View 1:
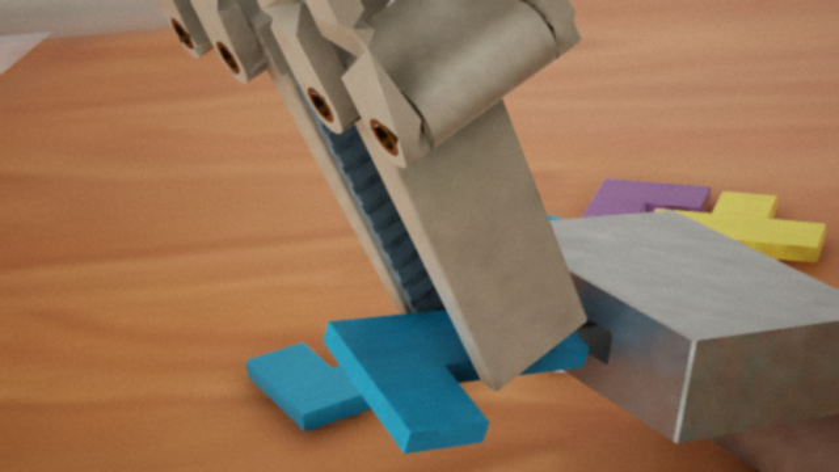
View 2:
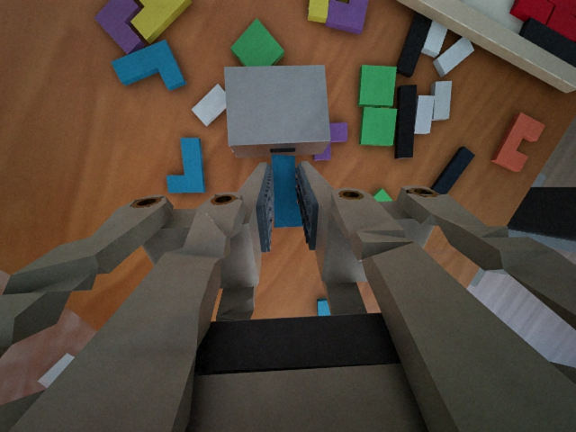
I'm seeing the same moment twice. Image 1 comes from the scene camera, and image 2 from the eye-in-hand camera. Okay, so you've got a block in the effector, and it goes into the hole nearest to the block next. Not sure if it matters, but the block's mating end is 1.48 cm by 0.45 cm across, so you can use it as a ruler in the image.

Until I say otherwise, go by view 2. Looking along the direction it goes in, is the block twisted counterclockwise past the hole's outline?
No.
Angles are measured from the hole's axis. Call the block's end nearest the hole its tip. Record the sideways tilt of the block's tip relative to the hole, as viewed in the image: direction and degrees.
Right, 1.6°
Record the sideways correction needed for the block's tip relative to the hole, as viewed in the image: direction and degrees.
Left, 1.6°
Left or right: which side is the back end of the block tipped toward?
Left
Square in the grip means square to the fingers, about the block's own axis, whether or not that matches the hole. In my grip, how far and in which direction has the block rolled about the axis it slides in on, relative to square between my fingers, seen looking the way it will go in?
15.5° clockwise
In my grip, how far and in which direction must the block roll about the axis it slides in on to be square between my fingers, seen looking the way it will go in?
15.5° counterclockwise
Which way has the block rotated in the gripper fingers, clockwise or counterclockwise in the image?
Clockwise
